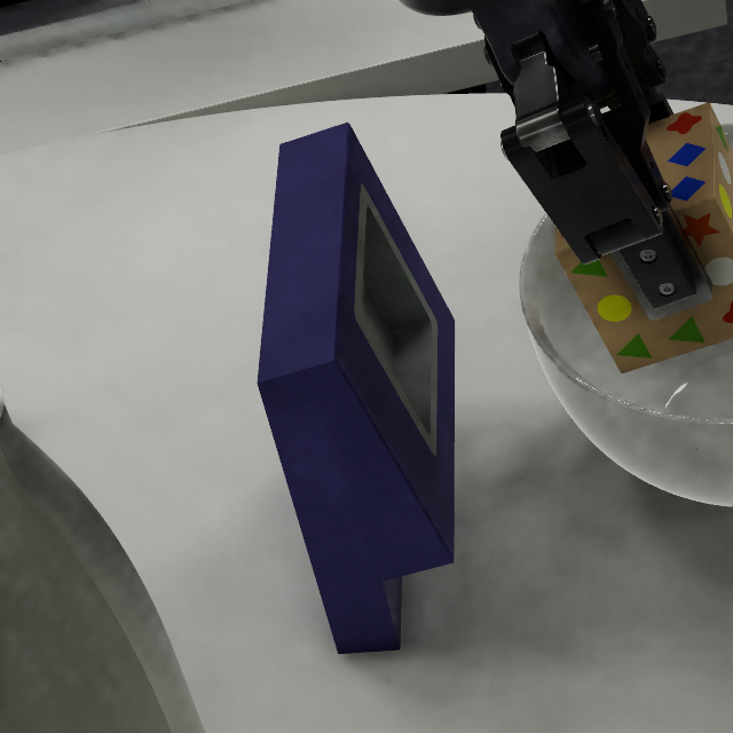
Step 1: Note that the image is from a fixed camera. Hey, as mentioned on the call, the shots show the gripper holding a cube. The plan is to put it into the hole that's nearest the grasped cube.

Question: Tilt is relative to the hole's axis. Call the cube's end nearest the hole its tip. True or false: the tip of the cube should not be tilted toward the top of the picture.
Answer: False

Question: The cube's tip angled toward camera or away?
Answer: away
